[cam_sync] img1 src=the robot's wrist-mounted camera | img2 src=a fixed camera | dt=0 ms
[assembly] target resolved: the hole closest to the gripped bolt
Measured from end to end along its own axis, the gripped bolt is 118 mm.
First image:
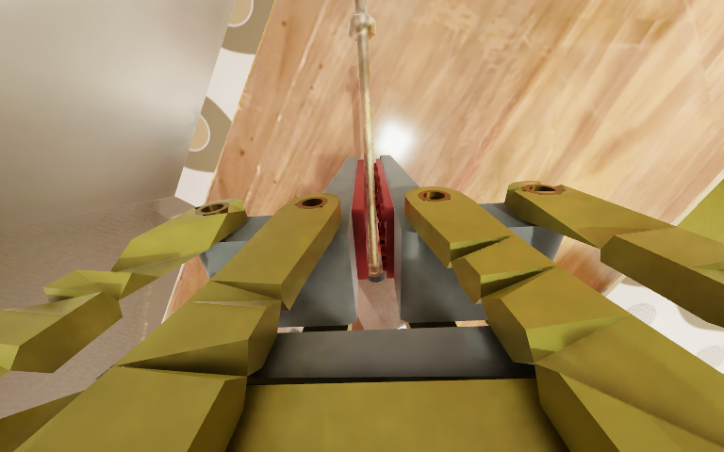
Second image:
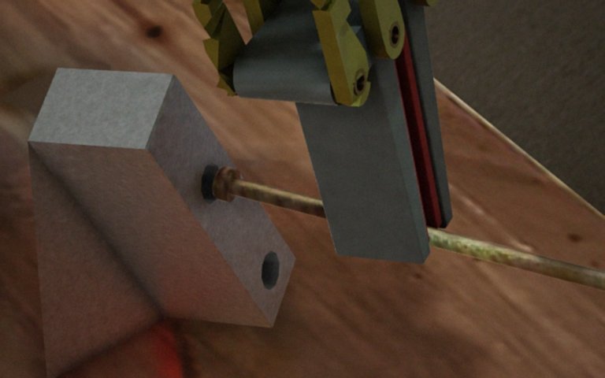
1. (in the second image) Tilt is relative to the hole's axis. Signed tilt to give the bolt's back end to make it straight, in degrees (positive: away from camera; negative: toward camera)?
-6°

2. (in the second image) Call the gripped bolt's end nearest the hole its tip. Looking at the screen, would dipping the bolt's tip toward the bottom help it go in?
Yes

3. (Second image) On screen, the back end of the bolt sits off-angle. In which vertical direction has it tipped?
Down
